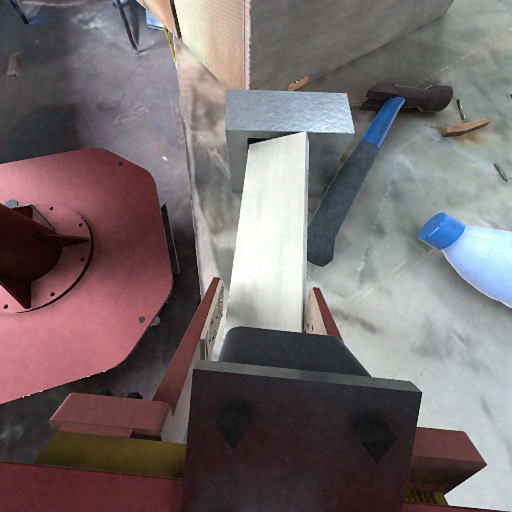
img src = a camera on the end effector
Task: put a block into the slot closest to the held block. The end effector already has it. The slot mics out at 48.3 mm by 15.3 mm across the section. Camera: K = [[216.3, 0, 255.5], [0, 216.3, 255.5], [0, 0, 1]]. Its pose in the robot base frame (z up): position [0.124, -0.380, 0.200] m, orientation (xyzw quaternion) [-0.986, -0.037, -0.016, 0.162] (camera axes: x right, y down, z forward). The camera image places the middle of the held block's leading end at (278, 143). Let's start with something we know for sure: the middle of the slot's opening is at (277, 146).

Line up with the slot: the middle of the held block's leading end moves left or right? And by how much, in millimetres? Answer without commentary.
1.1 mm left
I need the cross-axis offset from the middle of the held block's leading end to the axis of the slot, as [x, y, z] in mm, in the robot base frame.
[-0.1, 0.0, -5.2]
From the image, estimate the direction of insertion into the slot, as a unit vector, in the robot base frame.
[-0.08, 1.00, 0.00]
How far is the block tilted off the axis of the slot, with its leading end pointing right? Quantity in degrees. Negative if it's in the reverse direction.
6
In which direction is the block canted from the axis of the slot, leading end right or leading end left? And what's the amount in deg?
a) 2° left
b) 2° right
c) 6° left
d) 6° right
d
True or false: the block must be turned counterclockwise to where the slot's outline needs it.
False
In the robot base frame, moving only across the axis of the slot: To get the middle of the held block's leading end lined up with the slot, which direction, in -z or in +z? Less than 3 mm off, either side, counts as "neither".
-z
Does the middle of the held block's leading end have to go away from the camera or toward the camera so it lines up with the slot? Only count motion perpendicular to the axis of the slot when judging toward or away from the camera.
away
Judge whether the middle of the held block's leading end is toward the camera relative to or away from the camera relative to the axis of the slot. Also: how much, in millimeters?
5.1 mm toward
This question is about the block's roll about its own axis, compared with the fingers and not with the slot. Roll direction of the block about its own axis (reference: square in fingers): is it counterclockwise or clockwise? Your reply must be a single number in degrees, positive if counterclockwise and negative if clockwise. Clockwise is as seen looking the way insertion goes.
23
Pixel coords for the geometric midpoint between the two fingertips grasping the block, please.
(264, 300)
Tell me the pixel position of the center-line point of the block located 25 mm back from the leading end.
(276, 170)
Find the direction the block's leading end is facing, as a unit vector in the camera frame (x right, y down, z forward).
[0.09, -0.94, 0.32]
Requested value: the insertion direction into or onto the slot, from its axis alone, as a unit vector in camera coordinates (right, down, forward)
[-0.01, -0.95, 0.32]
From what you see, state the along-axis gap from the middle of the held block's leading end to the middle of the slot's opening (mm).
2.6
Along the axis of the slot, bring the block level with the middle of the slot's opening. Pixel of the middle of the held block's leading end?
(278, 141)
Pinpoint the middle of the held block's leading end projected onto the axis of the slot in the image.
(277, 149)
